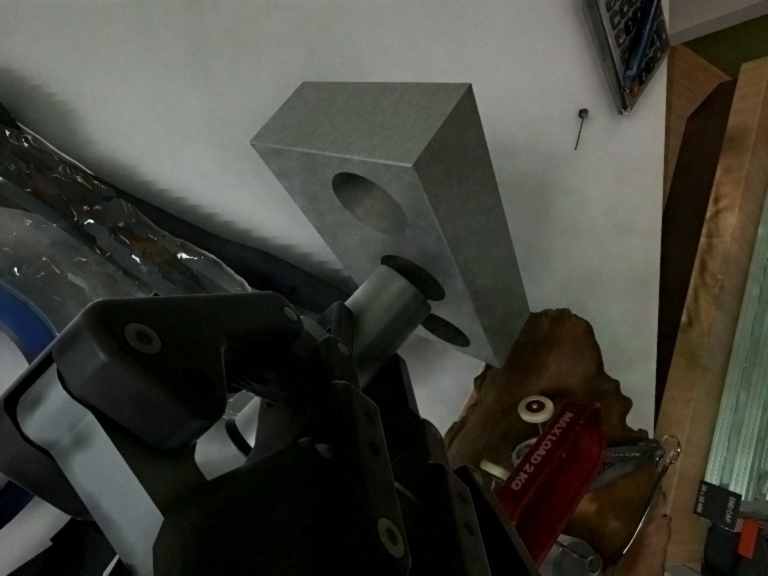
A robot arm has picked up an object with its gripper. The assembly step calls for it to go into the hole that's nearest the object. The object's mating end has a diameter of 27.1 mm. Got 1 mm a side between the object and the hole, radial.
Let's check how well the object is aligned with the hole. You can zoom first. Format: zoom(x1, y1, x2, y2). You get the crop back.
zoom(300, 200, 490, 390)
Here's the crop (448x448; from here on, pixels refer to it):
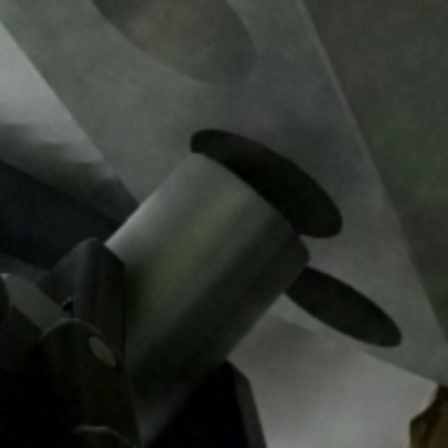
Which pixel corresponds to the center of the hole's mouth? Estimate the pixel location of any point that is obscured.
(264, 185)
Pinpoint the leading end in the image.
(251, 206)
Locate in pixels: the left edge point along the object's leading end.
(192, 153)
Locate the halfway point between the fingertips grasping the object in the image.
(124, 348)
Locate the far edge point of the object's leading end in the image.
(245, 218)
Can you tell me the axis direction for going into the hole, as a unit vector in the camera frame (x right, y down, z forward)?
[0.52, -0.79, 0.31]
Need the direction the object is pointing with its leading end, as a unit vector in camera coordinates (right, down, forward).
[0.67, -0.73, 0.14]
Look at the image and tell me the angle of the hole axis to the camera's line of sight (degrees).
69
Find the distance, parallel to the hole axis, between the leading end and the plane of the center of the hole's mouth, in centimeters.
0.38 cm
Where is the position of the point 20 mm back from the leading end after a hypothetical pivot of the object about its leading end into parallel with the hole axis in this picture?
(188, 304)
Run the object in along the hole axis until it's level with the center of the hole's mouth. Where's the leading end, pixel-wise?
(262, 188)
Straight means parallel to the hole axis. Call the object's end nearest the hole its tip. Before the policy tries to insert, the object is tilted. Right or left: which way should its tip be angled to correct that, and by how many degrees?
Left, 9 degrees
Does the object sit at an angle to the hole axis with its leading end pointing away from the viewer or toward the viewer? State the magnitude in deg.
10° toward
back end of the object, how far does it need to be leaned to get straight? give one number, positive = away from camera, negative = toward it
-10°
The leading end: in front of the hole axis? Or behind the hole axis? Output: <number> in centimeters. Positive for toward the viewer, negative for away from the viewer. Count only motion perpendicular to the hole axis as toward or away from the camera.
-0.15
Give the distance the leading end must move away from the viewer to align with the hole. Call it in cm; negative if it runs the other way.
-0.15
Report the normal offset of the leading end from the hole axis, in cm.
0.15
